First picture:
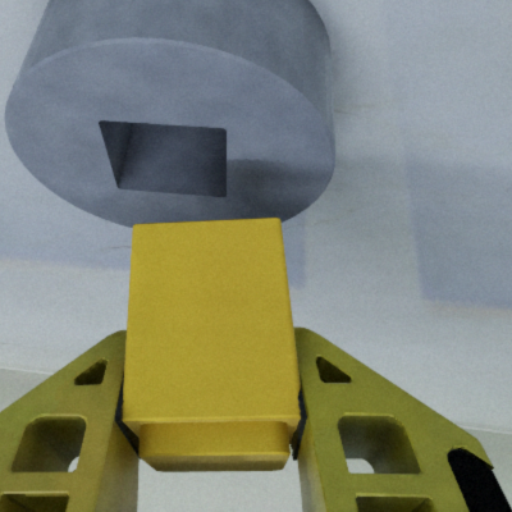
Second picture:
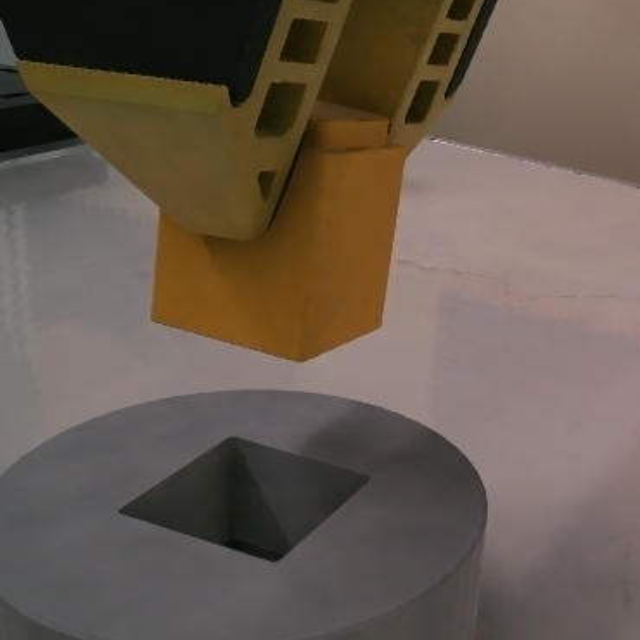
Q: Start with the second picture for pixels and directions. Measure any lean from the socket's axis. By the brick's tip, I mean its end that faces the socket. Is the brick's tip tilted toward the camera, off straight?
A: Yes.

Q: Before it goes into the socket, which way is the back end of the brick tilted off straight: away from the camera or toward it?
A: The back end is tilted 6° away from the camera.

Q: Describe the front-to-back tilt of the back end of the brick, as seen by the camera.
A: Leaning away from the camera

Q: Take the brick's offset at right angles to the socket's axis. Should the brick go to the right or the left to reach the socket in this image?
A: The left

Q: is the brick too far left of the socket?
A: no

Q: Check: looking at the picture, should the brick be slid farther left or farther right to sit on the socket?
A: Farther left

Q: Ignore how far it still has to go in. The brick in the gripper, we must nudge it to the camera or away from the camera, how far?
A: To the camera, 16.0 mm.

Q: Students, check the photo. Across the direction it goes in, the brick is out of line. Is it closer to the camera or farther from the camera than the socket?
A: Farther

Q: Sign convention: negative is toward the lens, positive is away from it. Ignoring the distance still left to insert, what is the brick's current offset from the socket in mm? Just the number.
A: 16.0

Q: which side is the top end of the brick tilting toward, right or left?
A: right
